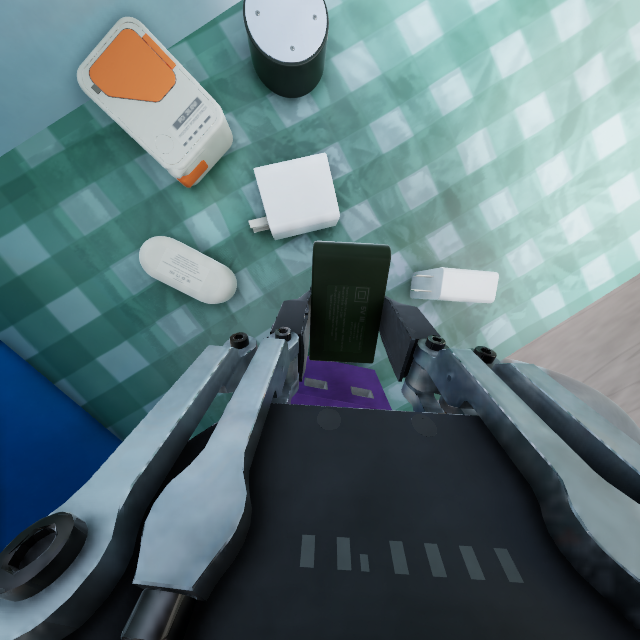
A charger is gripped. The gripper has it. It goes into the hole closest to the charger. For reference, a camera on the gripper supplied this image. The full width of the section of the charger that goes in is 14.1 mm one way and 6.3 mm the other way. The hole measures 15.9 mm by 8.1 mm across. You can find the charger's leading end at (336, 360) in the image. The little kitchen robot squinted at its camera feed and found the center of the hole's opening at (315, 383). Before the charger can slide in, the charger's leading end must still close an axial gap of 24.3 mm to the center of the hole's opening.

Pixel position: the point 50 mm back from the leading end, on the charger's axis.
(342, 292)
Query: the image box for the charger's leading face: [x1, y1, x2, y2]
[326, 357, 346, 363]
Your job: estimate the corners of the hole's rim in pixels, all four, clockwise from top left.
(306, 378), (325, 381), (326, 389), (305, 385)
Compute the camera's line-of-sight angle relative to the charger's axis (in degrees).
58°
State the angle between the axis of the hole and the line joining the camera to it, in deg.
51°
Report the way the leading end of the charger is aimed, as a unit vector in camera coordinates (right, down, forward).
[-0.05, 0.93, 0.37]
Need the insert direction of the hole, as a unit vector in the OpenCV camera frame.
[-0.26, 0.89, 0.38]
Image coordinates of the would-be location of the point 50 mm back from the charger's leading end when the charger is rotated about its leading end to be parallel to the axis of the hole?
(359, 295)
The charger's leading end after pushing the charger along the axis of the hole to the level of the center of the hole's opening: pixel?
(327, 385)
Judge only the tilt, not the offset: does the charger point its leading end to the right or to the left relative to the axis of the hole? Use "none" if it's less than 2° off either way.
Right
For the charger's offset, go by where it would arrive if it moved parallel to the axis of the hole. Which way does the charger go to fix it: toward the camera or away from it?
Toward the camera, 2.0 mm.
